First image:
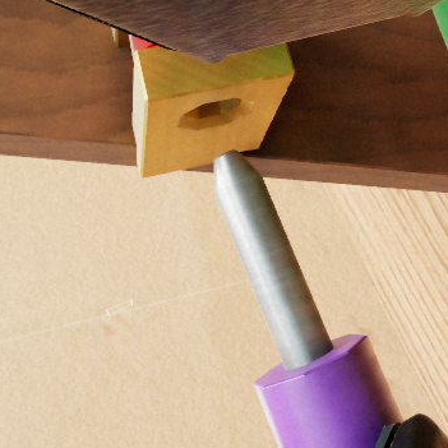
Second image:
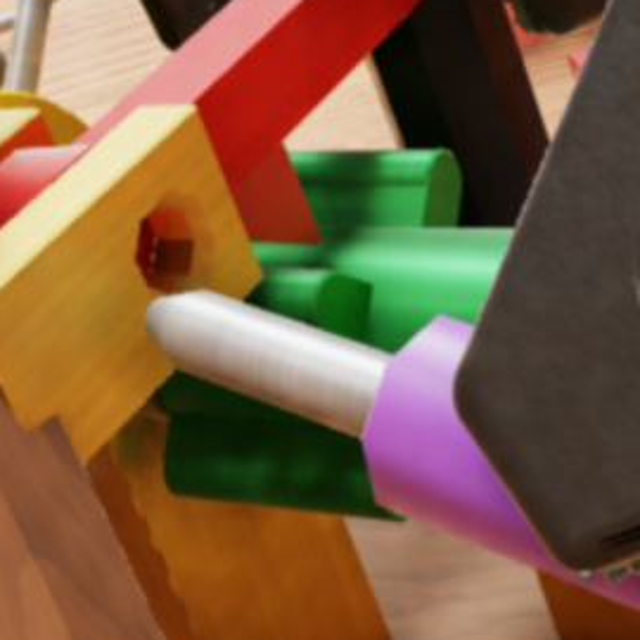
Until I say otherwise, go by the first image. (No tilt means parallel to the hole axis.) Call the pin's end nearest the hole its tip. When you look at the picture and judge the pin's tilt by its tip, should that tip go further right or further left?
The tip should go further right.
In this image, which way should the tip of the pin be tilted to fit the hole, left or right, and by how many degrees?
Right, 7.9 degrees
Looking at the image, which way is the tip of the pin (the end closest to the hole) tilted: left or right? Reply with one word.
left
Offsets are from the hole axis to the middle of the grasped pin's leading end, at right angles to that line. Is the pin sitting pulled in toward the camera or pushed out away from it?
Pushed out away from the camera, 7.0 mm.
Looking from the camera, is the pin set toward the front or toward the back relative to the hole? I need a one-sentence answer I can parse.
It is set toward the back.
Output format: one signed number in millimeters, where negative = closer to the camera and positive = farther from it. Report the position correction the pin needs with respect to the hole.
-7.0
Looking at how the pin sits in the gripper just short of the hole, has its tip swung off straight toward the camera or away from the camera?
Its tip has swung 10.1° toward the camera.
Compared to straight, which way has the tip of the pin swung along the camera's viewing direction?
Toward the camera
